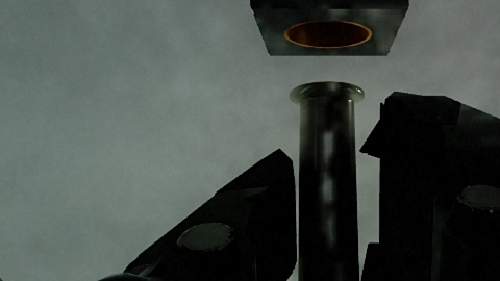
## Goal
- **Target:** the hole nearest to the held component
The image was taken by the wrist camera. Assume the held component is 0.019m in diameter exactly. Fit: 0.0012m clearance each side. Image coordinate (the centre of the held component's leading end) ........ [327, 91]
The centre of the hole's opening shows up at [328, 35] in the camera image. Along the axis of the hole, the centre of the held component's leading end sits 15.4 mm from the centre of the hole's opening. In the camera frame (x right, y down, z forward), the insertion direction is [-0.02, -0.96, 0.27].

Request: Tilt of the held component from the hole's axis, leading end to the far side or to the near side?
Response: Far side
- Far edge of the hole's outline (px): [328, 47]
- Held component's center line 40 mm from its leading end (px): [328, 261]
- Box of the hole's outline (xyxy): [287, 21, 368, 47]
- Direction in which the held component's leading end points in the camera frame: [-0.03, -0.94, 0.33]
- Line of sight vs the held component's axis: 75°
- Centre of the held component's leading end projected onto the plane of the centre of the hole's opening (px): [326, 33]
